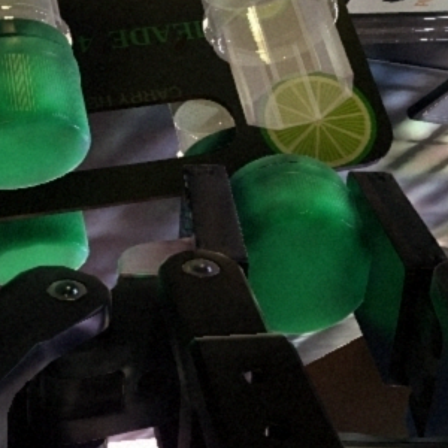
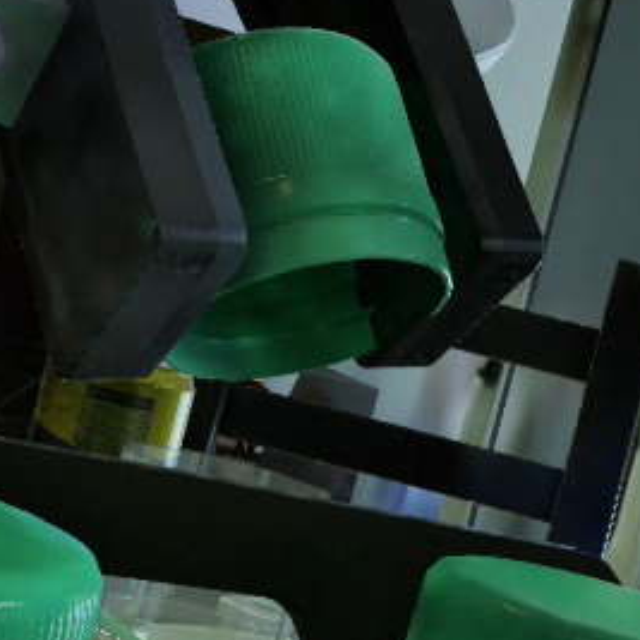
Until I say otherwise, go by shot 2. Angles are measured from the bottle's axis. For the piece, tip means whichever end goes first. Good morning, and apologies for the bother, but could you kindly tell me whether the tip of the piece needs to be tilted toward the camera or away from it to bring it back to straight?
Away
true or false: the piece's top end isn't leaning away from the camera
false
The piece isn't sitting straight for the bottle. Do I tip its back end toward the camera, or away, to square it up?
Toward
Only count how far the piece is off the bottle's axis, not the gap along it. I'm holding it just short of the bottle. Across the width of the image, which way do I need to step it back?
To the left.
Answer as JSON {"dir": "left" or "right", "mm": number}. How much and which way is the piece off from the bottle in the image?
{"dir": "right", "mm": 3}
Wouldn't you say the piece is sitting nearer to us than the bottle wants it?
Yes
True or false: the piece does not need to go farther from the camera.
False
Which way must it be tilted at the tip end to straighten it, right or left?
left
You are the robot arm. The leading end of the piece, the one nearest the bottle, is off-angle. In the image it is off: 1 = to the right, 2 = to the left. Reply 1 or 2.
1
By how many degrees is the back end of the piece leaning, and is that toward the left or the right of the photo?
27°, toward the left.
